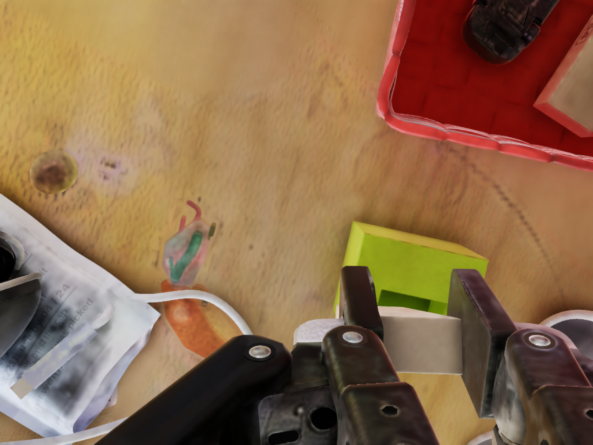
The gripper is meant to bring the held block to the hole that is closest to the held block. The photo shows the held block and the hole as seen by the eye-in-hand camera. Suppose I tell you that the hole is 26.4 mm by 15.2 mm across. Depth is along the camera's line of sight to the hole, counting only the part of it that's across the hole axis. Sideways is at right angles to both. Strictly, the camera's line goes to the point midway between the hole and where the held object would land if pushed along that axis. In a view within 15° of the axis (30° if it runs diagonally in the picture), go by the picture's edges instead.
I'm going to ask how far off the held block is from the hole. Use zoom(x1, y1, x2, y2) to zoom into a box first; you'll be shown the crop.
zoom(240, 165, 520, 445)
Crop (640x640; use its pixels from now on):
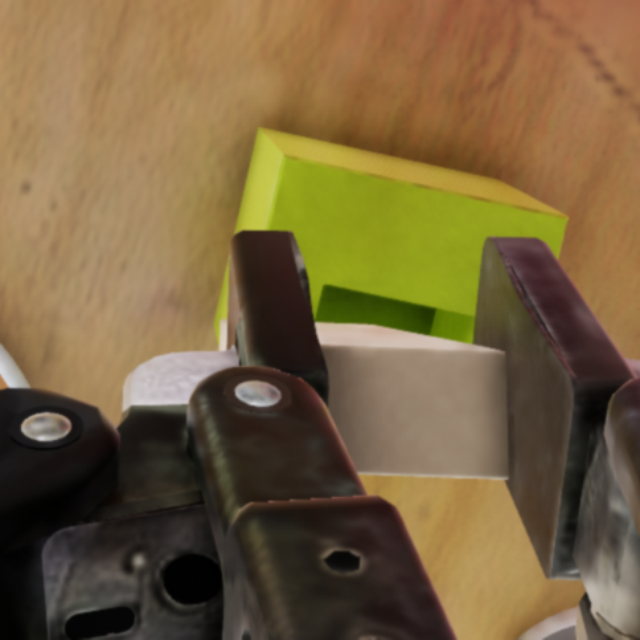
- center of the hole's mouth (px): (391, 345)
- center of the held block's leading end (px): (295, 364)
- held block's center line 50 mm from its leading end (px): (357, 392)
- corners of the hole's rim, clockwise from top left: (323, 283), (481, 317), (459, 407), (302, 373)
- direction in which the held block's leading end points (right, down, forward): [-0.04, 0.09, 0.99]
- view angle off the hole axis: 17 deg
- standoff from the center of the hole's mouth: 5.8 mm
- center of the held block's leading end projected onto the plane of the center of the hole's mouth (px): (291, 355)
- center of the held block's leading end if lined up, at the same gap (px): (398, 354)
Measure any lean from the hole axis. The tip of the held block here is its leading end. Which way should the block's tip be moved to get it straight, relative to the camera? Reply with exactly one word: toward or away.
toward
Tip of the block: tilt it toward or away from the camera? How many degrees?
Toward, 8°
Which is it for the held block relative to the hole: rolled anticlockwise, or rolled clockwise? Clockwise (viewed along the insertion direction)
anticlockwise
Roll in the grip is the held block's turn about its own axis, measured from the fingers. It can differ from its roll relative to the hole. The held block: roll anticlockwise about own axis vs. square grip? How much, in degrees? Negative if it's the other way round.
-1
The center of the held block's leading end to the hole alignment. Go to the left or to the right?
right
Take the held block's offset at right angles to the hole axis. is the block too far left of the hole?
yes
